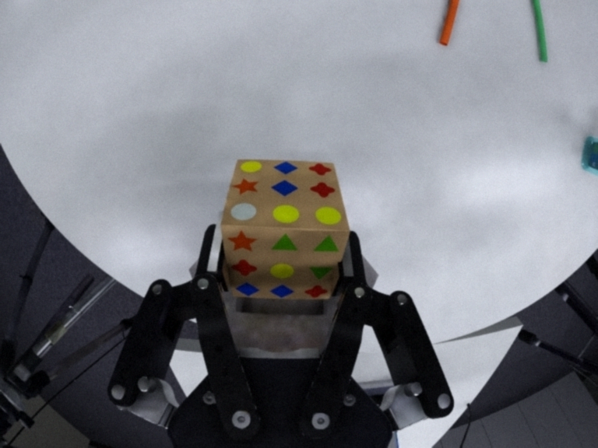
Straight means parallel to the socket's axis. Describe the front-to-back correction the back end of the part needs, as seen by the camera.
Leaning toward the camera
